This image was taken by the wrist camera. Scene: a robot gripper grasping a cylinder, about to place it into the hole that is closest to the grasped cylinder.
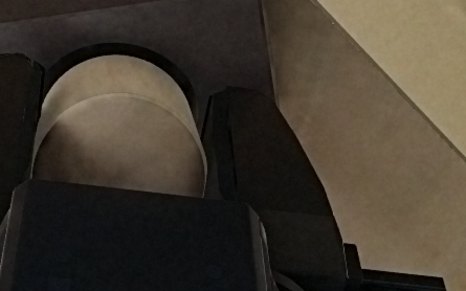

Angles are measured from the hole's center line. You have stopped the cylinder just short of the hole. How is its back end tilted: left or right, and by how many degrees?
Right, 3°

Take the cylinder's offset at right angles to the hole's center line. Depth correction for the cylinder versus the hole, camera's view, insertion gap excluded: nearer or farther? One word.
farther

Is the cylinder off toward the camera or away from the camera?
toward the camera

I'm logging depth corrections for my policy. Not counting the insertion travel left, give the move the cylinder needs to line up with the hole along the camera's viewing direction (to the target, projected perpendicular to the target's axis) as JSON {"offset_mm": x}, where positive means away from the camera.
{"offset_mm": 1.7}

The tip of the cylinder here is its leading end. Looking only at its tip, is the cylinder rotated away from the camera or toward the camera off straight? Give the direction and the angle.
Away from the camera, 22°

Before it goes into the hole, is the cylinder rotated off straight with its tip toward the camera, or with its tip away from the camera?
It's rotated with its tip away from the camera.
